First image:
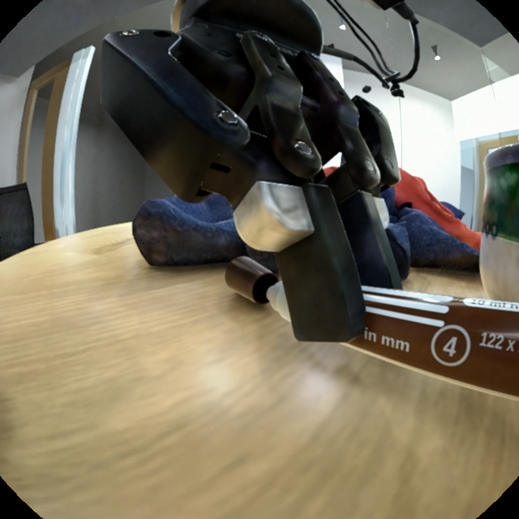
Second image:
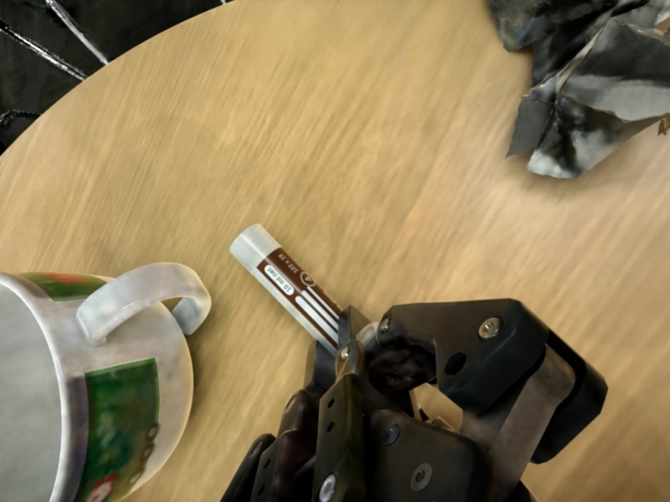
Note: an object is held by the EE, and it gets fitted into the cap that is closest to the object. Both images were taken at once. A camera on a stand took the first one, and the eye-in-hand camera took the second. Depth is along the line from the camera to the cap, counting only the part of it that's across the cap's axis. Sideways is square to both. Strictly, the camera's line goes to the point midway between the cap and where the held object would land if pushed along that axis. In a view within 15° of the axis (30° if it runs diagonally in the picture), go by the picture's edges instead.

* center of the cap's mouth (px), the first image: (266, 288)
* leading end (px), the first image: (264, 292)
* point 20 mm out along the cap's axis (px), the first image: (296, 306)
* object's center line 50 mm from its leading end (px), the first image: (358, 318)
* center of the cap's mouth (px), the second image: (426, 429)
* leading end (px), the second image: (426, 422)
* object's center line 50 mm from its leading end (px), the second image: (342, 336)
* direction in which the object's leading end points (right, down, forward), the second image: [0.70, 0.70, -0.12]
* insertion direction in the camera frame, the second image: [0.68, 0.65, -0.34]
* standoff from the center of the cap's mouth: 0.002 m
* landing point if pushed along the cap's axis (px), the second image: (430, 426)
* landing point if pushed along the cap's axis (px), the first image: (262, 290)
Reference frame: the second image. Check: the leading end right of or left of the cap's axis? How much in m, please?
right, 0.002 m
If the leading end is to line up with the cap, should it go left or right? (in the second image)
left
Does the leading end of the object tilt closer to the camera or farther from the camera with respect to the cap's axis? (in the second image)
farther
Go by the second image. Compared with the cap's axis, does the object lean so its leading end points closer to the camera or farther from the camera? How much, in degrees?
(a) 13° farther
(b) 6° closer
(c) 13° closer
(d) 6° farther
a
